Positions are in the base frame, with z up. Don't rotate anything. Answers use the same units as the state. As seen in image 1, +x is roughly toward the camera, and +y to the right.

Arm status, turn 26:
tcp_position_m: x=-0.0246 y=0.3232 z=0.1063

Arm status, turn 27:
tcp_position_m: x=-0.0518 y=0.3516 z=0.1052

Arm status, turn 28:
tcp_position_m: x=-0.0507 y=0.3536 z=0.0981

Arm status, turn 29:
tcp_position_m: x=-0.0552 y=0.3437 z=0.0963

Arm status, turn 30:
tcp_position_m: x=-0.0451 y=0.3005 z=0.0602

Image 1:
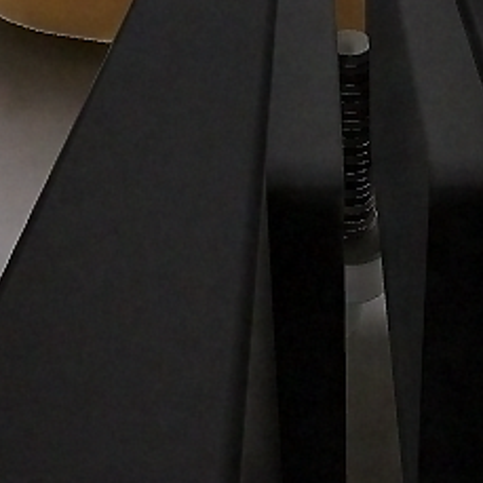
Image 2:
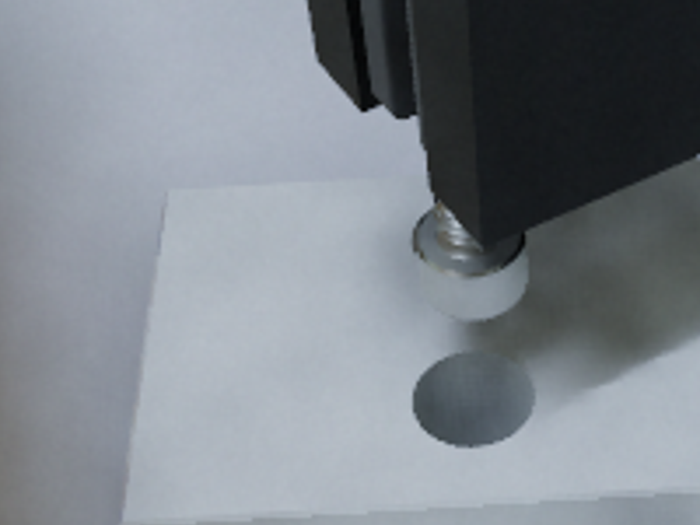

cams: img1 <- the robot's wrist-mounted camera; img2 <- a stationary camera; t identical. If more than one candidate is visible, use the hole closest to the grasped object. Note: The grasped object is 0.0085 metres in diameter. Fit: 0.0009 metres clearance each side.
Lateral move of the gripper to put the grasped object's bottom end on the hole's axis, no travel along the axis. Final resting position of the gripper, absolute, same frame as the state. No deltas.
x=-0.0483 y=0.2970 z=0.0602
